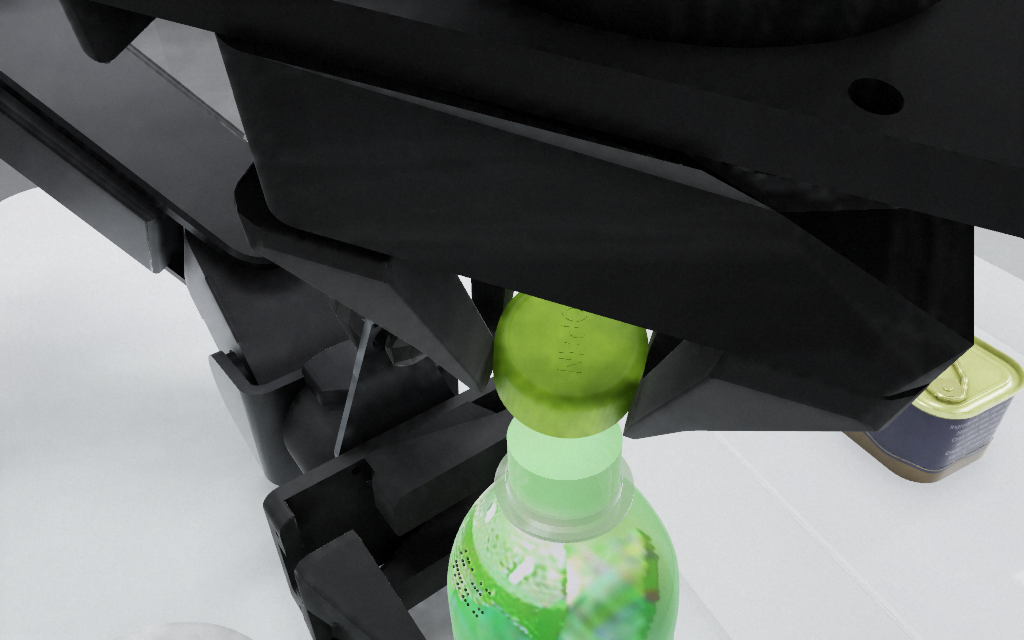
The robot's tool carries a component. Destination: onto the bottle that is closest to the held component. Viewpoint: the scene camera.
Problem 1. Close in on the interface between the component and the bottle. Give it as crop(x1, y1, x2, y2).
crop(440, 230, 730, 520)
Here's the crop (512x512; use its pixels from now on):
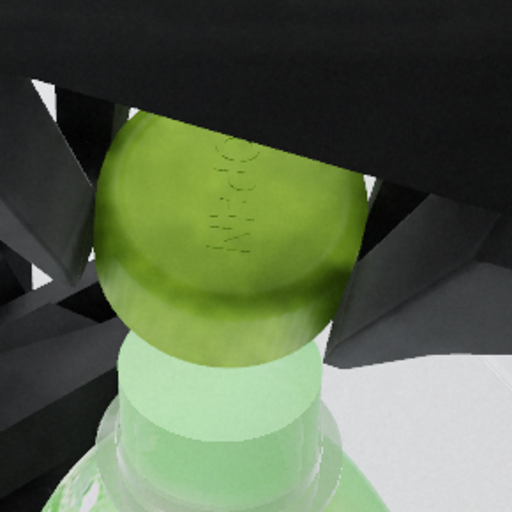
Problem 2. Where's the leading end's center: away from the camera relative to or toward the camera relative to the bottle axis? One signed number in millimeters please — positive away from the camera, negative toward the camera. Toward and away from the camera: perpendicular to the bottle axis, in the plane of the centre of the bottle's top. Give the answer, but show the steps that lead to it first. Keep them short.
Leading end at (223, 246), bottle at (219, 362)
Gap along the axis ≈ 19.5 mm
Pushed straight on, it lands at (220, 365)
Its miss has a component of 2.2 px toward the camera
Scale that way ≈ 5.76 px/mm
Offset = 2.2 / 5.76 = 0.4 mm
Answer: -0.4
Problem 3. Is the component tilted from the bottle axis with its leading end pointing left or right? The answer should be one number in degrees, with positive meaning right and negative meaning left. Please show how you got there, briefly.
Leading end at (223, 246)
10 mm back along its center line: (230, 205)
If it were straight, that would be at (224, 178)
The difference has a component of 6.4 px right
At about 9.03 px/mm, that's 6.4 / 9.03 = 0.7 mm
Its upper end leans asin(0.7 / 10) = 4° that way, so its leading end points left
Answer: -4
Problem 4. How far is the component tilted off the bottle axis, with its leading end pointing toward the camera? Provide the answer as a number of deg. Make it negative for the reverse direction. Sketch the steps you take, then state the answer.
If it were straight, the component would be seen about 49° from end-on
It's seen about 28° from end-on
Its upper end leans 49 - 28 = 21° toward the camera, so its leading end points away from the camera
Answer: -21
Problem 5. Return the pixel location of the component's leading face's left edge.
(93, 238)
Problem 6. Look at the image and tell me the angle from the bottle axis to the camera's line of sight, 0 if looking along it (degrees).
44°
